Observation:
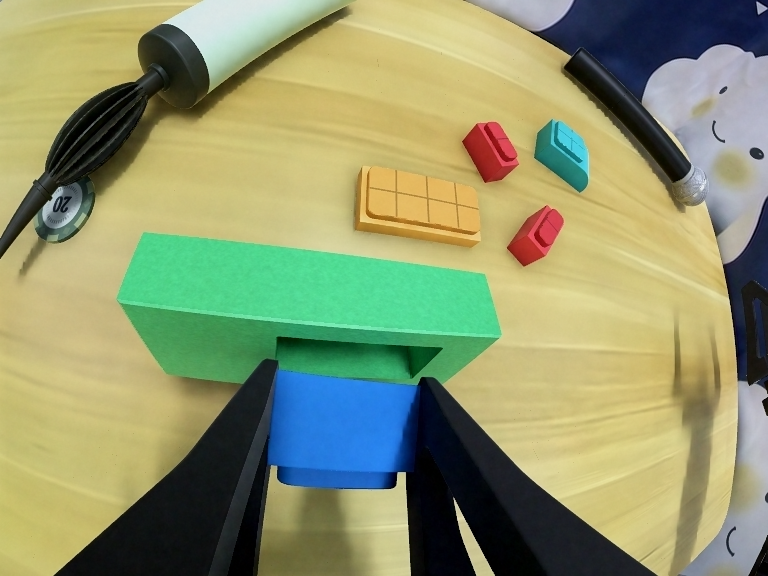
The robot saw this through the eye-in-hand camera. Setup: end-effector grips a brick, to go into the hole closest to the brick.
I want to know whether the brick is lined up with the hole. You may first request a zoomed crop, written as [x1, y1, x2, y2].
[100, 186, 490, 576]
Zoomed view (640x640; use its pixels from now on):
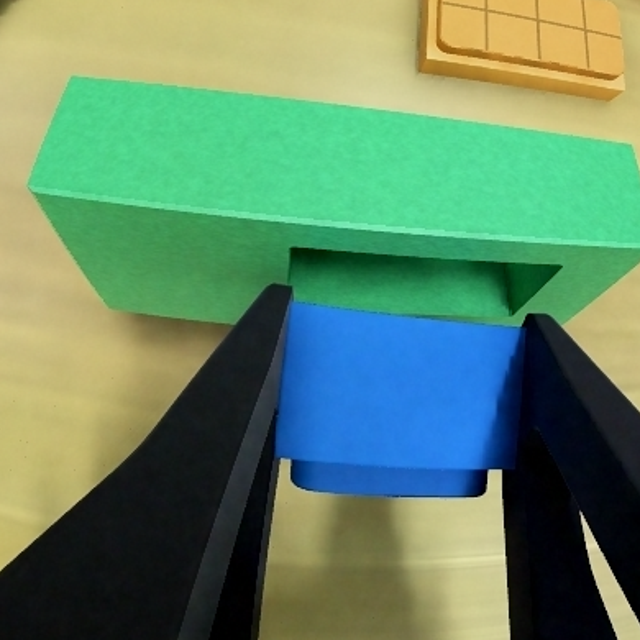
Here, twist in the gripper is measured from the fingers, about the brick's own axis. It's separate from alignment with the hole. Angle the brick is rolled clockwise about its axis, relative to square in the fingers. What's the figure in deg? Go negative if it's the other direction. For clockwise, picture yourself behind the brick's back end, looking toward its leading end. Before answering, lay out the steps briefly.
Across its leading end, its midline runs from (287, 303) to (509, 329)
Square in the fingers, that would run from (288, 303) to (513, 328)
So it's rolled about 6° clockwise
So: 6
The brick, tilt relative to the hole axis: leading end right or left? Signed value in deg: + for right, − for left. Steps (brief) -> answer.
Leading end at (403, 318)
20 mm back along its center line: (390, 461)
If it were straight, that would be at (409, 464)
The difference has a component of 20.0 px left
At about 7.68 px/mm, that's 20.0 / 7.68 = 2.6 mm
Its back end leans asin(2.6 / 20) = 7° that way, so its leading end points right
So: 7
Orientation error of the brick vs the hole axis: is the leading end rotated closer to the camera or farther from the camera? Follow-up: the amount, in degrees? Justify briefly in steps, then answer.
If it were straight, the brick would be seen about 70° from end-on
It's seen about 87° from end-on
Its back end leans 87 - 70 = 17° farther from the camera, so its leading end points closer to the camera
So: 17 degrees closer
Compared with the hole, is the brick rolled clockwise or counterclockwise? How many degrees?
2 degrees clockwise
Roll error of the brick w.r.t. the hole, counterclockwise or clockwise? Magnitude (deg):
2 degrees clockwise
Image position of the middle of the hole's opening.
(417, 288)
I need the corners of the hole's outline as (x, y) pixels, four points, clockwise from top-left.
(288, 246), (565, 265), (511, 317), (286, 305)
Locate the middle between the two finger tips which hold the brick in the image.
(405, 330)
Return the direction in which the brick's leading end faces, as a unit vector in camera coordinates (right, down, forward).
[0.08, -0.94, 0.32]
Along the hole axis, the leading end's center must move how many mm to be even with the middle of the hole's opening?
4.5 mm
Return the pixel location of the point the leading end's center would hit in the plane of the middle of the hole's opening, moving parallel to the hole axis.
(402, 288)
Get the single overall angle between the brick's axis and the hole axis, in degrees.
18
